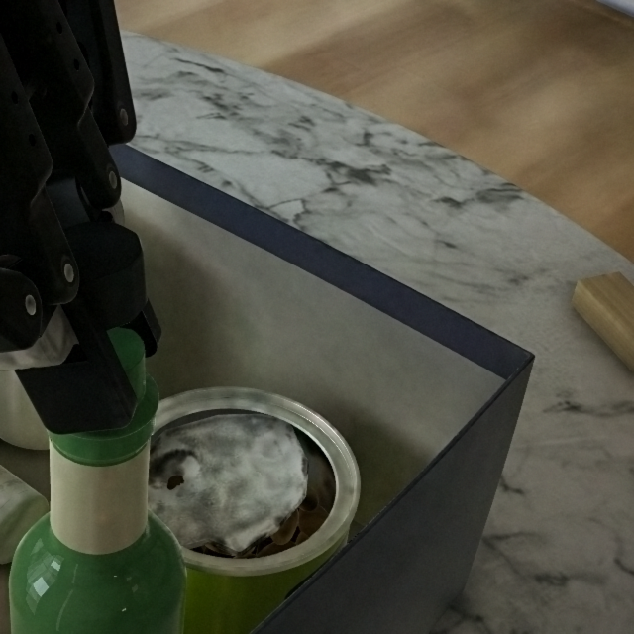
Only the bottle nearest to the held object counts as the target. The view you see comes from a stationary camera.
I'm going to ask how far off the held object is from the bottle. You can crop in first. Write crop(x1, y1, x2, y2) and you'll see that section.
crop(0, 170, 250, 420)
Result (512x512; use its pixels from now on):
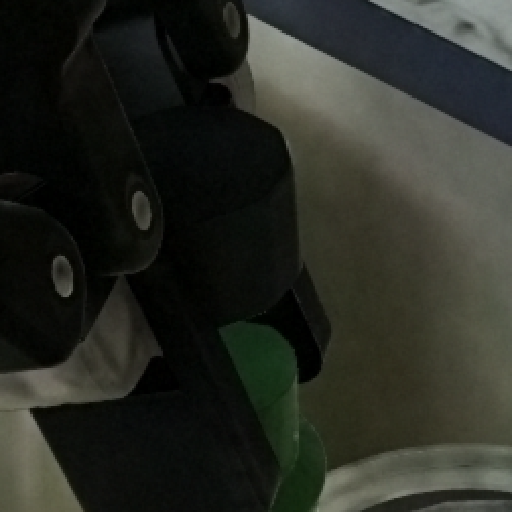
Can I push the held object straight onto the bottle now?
Not yet. Tilt the held object's top 6° to the right, pivoting on its bottom. Shift the held object 1.1 mm to the right and 1.4 mm away from the viewer. Then push it straight on.
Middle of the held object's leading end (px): (198, 270)
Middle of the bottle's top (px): (207, 363)
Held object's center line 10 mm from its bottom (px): (189, 196)
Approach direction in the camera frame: [-0.11, 0.77, 0.63]
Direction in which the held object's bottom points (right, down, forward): [-0.01, 0.78, 0.62]
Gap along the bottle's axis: 14.6 mm
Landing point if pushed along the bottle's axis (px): (197, 371)
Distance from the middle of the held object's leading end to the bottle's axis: 1.8 mm
